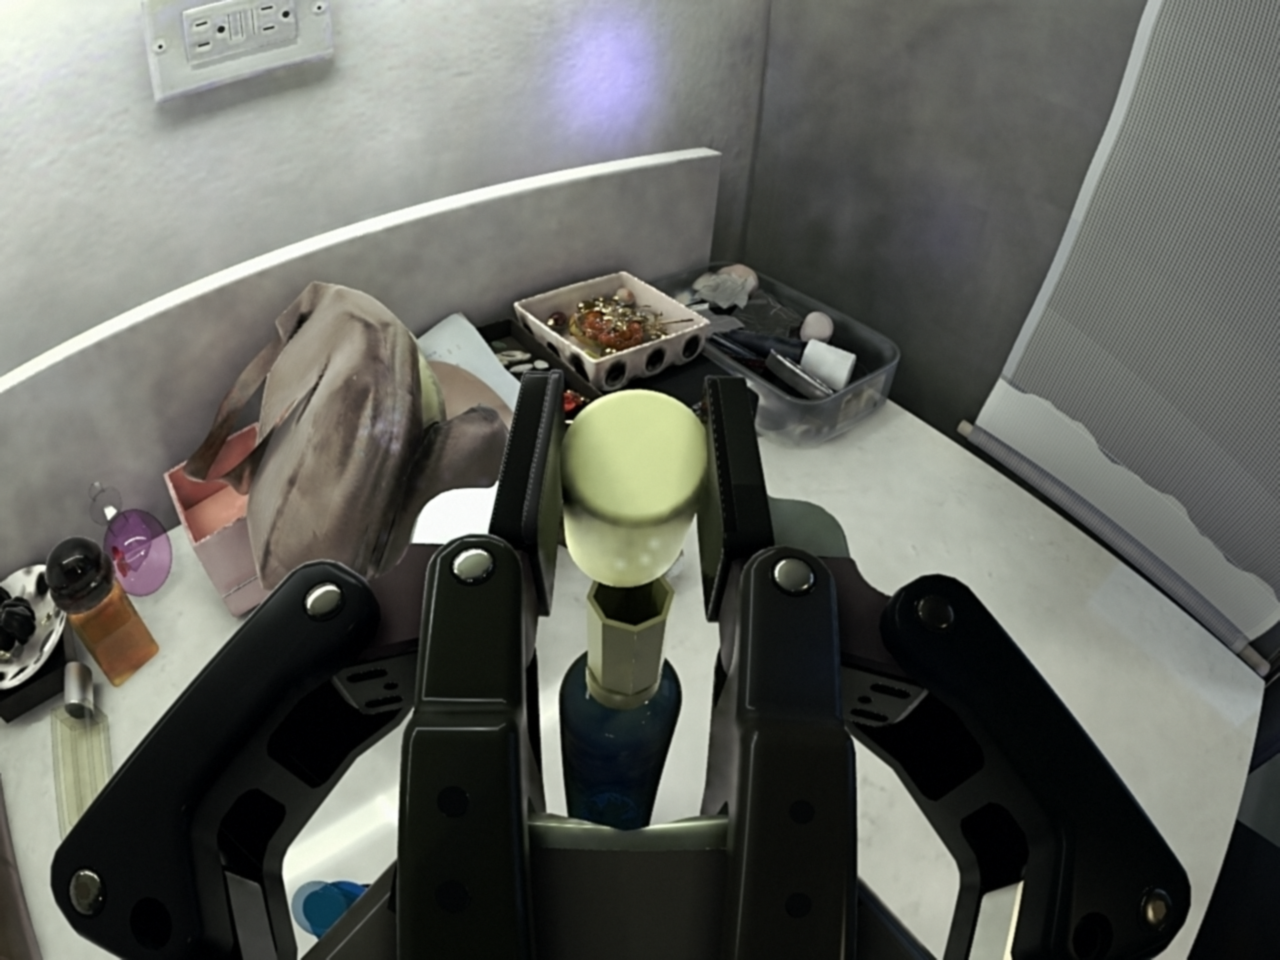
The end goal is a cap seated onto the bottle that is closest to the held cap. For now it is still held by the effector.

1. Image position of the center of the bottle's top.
(631, 594)

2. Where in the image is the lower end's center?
(625, 531)

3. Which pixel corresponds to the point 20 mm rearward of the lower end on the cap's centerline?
(628, 492)

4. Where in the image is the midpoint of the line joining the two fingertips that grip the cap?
(633, 413)

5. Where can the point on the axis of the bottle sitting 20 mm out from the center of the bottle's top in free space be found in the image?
(635, 538)

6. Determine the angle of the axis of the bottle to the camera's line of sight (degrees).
36.6

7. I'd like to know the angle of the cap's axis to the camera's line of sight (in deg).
20.6

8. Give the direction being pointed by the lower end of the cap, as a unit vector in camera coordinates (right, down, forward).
[-0.05, 0.42, 0.90]

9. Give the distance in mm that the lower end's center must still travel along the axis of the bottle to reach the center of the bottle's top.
22 mm

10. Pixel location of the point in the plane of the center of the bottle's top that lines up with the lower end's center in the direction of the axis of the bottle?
(622, 595)

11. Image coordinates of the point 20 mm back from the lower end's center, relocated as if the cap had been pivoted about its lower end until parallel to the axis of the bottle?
(629, 459)

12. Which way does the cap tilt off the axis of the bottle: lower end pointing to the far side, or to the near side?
Far side
